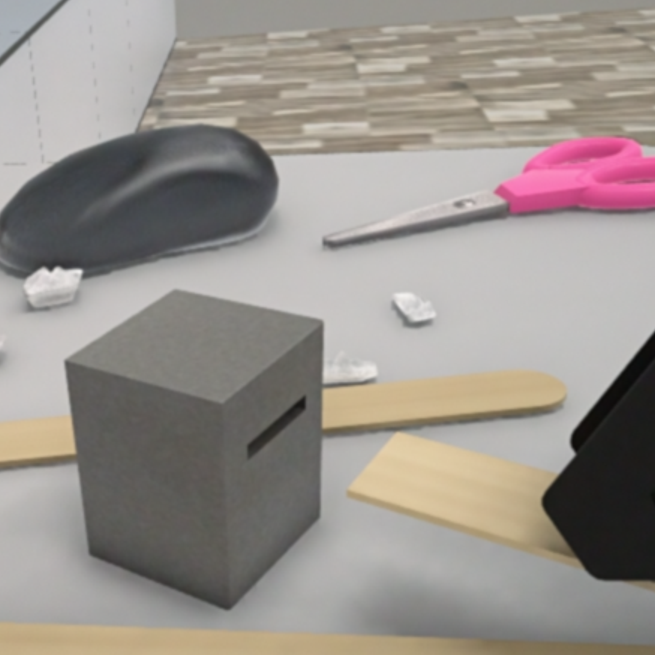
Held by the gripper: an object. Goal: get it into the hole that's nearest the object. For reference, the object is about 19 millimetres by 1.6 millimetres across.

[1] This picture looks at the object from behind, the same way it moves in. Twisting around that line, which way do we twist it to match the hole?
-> Clockwise.

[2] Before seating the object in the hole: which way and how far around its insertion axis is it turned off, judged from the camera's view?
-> counterclockwise 4°

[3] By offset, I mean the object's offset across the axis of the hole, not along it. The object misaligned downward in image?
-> Yes

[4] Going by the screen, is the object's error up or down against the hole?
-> The error is down on the screen.

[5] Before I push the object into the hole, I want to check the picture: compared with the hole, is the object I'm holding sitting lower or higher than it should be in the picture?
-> lower

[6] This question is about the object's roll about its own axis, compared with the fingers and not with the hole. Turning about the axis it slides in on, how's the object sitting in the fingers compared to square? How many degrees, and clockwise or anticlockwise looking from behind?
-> 15 degrees anticlockwise

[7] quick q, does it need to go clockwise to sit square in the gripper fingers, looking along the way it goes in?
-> yes
